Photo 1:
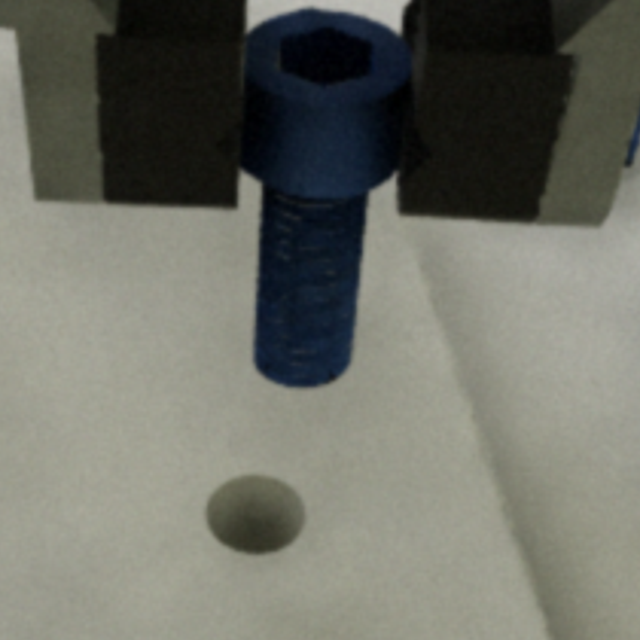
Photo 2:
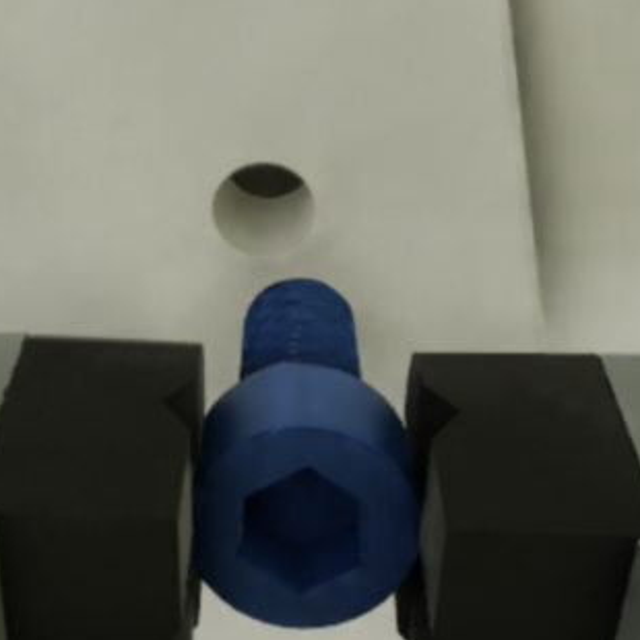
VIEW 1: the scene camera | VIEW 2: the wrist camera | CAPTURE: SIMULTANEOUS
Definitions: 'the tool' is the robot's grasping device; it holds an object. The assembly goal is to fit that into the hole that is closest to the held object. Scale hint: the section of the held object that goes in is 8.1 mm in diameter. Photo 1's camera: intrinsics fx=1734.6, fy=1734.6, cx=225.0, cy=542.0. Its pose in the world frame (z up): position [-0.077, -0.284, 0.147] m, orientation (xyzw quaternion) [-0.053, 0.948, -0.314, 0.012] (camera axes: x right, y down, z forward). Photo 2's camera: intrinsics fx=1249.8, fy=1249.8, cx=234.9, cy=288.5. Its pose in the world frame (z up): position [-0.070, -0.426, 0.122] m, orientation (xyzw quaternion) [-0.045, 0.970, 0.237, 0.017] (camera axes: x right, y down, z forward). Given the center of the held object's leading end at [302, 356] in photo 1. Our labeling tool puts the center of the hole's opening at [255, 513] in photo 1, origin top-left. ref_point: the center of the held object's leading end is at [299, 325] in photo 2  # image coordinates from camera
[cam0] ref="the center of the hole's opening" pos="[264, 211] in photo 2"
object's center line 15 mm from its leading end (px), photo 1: [313, 206]
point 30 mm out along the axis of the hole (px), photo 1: [265, 278]
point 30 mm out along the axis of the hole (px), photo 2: [249, 391]
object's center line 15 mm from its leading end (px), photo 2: [300, 419]
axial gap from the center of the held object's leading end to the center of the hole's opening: 21.0 mm
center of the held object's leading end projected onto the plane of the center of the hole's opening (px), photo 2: [301, 210]
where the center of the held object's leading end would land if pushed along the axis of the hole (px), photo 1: [291, 512]
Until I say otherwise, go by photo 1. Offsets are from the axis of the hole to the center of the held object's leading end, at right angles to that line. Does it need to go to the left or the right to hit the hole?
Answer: left
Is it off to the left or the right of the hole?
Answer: right
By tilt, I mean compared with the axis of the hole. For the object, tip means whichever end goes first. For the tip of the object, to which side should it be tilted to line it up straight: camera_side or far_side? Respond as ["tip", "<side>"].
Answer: ["tip", "far_side"]
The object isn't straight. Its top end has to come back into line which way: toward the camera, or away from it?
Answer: toward
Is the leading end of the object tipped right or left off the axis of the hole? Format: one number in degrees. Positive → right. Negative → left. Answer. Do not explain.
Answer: -0.6
